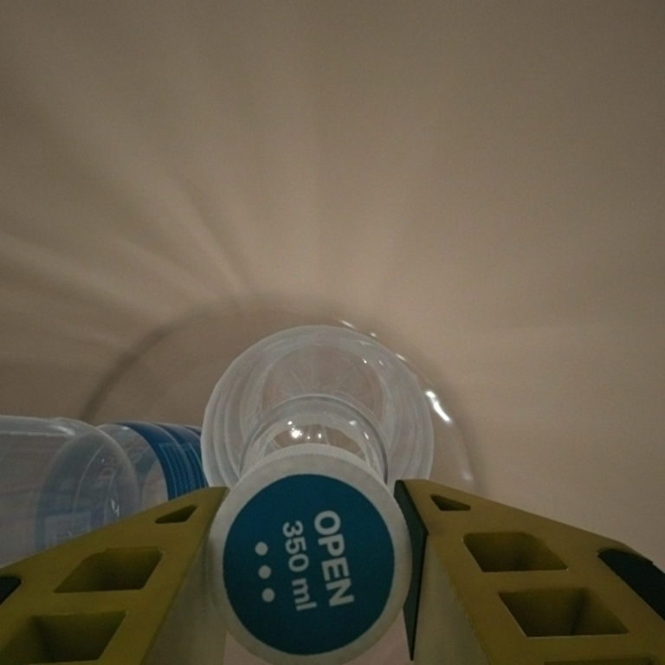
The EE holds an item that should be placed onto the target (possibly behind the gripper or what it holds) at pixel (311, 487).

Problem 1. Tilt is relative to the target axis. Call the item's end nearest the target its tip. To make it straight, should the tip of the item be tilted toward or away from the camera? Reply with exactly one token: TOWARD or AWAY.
TOWARD

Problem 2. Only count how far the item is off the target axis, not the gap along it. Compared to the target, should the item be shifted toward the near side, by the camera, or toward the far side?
Toward the near side, 7 mm.

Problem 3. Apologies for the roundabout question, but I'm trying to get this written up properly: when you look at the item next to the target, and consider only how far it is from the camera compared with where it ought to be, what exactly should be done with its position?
Move it closer to the camera

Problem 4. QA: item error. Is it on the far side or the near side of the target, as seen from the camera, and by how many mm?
Far side, 7 mm
